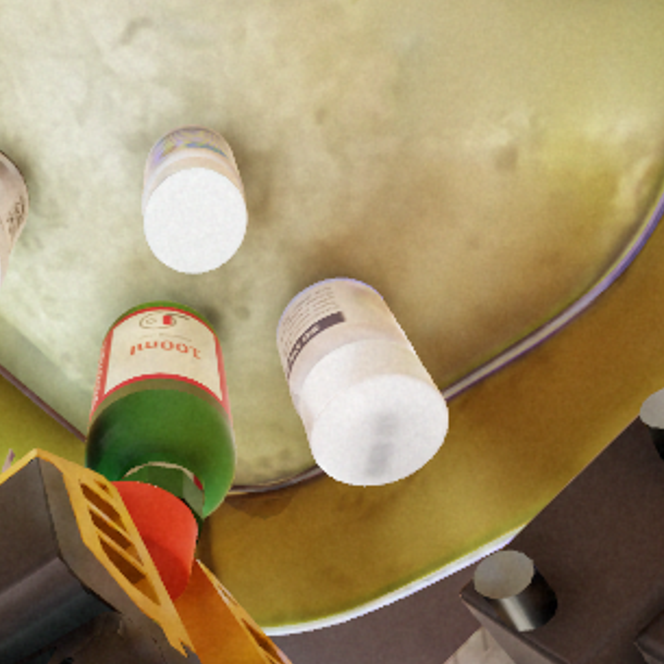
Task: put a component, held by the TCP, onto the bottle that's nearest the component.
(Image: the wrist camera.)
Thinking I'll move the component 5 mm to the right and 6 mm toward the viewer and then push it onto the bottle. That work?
No. That move goes the wrong way. Tilt the component's tail end 9° to the right and 8° toward the viewer, pivoting on its leading end. Shift the component 5 mm to the right and 6 mm away from the viewer. Then push it straight on.
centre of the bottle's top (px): (156, 528)
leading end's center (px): (137, 522)
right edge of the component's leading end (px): (197, 531)
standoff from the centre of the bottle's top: 5 mm
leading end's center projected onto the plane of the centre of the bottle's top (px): (137, 508)
